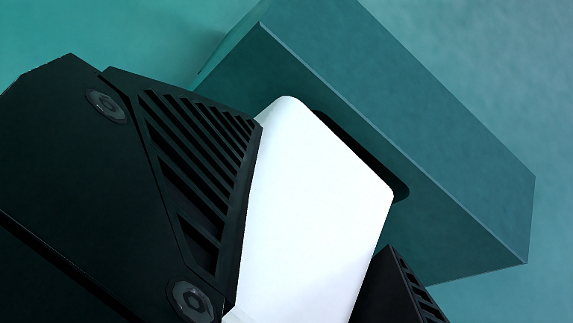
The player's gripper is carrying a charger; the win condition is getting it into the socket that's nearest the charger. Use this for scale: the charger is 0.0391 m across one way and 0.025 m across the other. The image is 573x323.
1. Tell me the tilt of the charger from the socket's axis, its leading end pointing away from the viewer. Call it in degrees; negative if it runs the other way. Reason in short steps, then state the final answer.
Leading end at [316, 162]
30 mm back along its center line: [268, 250]
If it were straight, that would be at [272, 257]
The difference has a component of 4.4 px toward the viewer
At about 2.15 px/mm, that's 4.4 / 2.15 = 2.0 mm
Its rear end leans asin(2.0 / 30) = 4° that way, so its leading end points away from the viewer
Answer: 4
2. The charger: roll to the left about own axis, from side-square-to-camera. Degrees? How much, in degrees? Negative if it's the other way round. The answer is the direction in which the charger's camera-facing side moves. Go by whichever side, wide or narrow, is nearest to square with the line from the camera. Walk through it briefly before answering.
Across its leading end, its midline runs from [261, 110] to [367, 210]
Square to the camera, that would run from [249, 126] to [383, 198]
So it's rolled about 21° to the right
Answer: -21
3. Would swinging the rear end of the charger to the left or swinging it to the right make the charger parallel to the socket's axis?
right
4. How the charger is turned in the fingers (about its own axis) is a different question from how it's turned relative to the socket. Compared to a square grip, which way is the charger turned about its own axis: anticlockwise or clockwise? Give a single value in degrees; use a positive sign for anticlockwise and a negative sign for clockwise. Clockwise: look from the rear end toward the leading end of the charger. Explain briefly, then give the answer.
Across its leading end, its midline runs from [261, 110] to [367, 210]
Square in the fingers, that would run from [261, 111] to [367, 210]
So it's rolled about 0°
Answer: 0
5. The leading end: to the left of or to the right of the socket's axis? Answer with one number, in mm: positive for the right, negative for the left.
-5.9
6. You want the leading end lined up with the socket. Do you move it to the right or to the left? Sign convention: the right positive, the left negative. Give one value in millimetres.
5.9
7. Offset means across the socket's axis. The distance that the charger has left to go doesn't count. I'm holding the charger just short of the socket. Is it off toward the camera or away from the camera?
It's off toward the camera.
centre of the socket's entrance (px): [337, 167]
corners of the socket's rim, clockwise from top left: [261, 142], [314, 104], [416, 194], [355, 219]
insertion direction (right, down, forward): [0.36, -0.71, 0.61]
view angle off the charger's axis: 47°
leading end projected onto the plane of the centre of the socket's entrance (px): [335, 120]
